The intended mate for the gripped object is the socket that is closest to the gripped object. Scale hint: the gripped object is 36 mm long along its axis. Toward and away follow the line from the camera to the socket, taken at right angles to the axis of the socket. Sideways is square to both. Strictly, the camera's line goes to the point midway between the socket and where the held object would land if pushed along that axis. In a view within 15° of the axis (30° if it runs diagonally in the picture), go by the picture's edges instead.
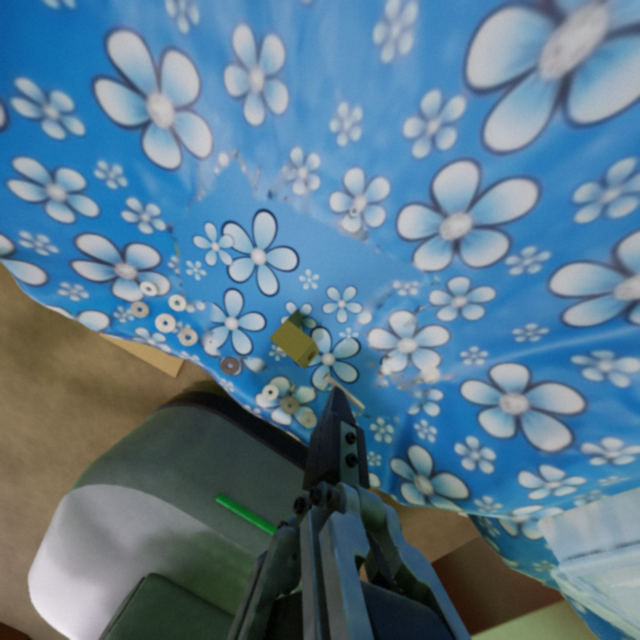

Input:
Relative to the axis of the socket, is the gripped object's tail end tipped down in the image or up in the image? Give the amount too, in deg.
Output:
Down, 1 deg
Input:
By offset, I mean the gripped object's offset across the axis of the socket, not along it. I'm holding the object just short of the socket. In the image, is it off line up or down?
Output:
down
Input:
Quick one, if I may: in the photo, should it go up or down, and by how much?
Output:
Up, 4.7 mm
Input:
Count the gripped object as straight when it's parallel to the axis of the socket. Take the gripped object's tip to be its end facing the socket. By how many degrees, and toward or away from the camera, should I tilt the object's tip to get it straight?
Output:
16 degrees, away from the camera.
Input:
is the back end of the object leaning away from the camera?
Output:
yes
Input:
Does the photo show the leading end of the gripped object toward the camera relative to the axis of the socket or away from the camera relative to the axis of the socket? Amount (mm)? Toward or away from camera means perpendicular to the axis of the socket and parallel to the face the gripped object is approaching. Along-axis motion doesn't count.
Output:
Away, 8.3 mm
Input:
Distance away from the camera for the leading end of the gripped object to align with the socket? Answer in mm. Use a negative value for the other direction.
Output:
-8.3
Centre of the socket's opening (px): (311, 355)
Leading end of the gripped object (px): (324, 375)
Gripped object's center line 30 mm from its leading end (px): (357, 403)
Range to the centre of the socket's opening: 14.4 cm
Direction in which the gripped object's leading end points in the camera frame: [-0.77, -0.62, 0.16]
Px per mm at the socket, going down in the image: 1.4
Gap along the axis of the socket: 14.6 mm
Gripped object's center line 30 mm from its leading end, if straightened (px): (358, 403)
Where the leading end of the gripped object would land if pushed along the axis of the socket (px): (310, 363)
